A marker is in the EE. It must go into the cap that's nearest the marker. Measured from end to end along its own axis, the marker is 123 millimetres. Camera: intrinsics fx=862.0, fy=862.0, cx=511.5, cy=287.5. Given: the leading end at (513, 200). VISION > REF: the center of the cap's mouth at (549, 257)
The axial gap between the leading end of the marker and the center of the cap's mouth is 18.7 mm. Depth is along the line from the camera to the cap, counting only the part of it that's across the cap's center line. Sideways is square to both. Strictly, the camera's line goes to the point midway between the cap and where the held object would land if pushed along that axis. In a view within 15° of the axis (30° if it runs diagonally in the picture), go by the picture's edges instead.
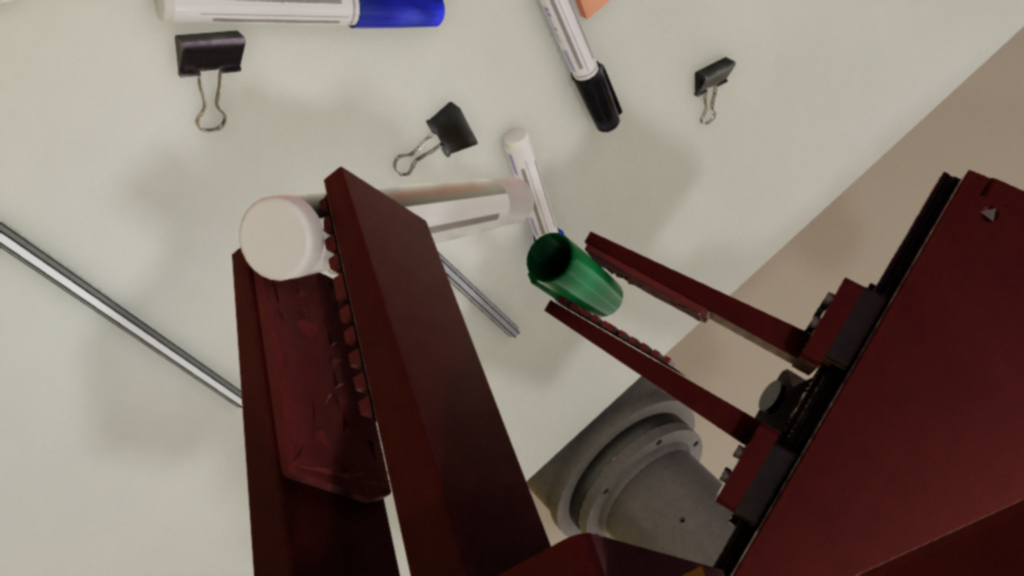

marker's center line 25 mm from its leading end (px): (484, 205)
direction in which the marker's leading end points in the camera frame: [0.31, -0.15, 0.94]
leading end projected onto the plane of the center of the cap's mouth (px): (541, 223)
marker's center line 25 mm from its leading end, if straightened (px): (468, 164)
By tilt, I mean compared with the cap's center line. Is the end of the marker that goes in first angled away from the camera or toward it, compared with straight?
away
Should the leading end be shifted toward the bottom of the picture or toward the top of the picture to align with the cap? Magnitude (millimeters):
down, 7 mm
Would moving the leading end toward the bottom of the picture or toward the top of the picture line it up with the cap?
down
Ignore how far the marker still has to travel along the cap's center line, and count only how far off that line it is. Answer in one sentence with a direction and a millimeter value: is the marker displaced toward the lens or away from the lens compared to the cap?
It is displaced 10 mm away from the lens.
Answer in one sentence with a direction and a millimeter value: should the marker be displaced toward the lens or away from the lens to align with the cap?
It should be displaced 10 mm toward the lens.
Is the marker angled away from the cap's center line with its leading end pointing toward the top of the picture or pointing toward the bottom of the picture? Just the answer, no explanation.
up
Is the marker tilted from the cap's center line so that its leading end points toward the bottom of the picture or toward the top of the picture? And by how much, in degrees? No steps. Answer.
up, 14°
